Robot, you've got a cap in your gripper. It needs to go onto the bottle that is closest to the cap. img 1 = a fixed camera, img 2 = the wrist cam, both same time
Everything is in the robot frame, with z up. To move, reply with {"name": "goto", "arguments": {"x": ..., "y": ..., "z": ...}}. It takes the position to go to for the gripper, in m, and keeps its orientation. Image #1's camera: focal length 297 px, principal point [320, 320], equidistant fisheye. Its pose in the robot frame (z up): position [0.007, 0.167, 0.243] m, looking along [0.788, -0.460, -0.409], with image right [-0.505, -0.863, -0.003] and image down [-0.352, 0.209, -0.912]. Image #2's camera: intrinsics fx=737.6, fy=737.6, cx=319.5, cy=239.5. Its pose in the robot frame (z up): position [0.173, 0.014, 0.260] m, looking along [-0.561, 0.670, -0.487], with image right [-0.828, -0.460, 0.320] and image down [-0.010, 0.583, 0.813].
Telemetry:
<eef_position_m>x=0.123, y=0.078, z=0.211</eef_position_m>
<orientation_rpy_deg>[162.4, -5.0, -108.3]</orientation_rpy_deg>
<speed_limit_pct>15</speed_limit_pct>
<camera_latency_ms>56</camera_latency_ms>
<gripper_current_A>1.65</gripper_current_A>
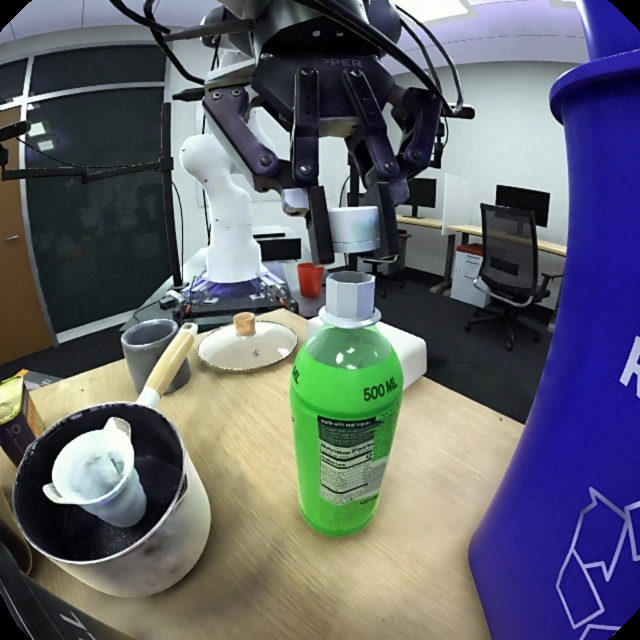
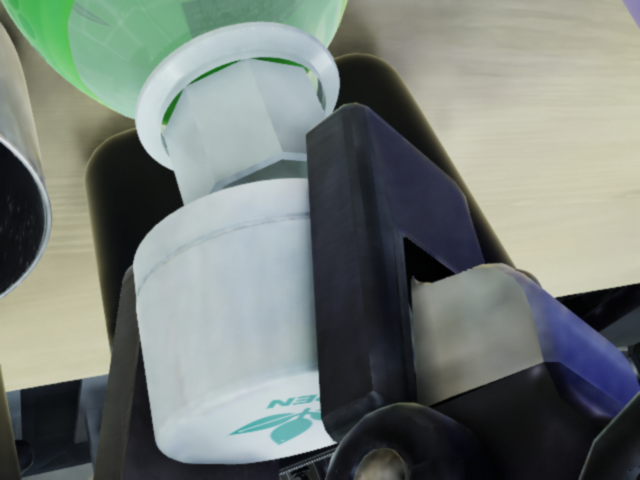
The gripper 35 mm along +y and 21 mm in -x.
{"name": "goto", "arguments": {"x": 0.102, "y": 0.113, "z": 0.211}}
